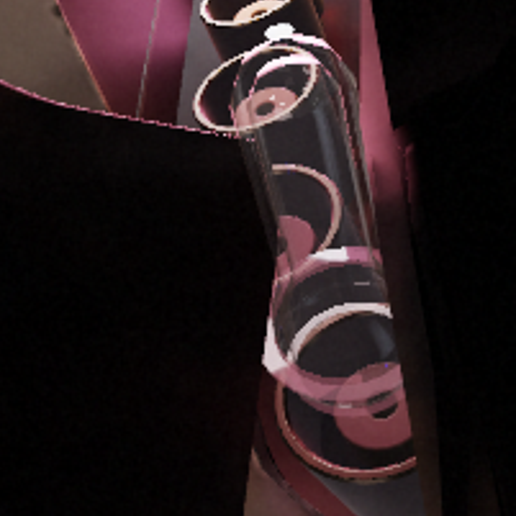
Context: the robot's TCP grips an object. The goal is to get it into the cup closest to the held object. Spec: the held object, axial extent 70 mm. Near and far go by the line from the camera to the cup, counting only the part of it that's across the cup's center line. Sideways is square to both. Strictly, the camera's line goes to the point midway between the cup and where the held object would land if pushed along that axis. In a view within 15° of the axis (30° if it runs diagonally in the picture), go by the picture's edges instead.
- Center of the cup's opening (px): (370, 386)
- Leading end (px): (354, 357)
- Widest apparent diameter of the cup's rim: 180 px
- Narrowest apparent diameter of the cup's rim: 152 px
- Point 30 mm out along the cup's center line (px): (325, 305)
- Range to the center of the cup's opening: 13.1 cm
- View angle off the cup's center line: 29 deg
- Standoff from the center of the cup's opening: 6.4 mm
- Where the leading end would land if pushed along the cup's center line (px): (363, 372)
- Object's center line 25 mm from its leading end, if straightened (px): (314, 284)
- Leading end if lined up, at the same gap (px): (362, 371)
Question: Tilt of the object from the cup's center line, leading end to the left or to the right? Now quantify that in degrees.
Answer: 8 deg left
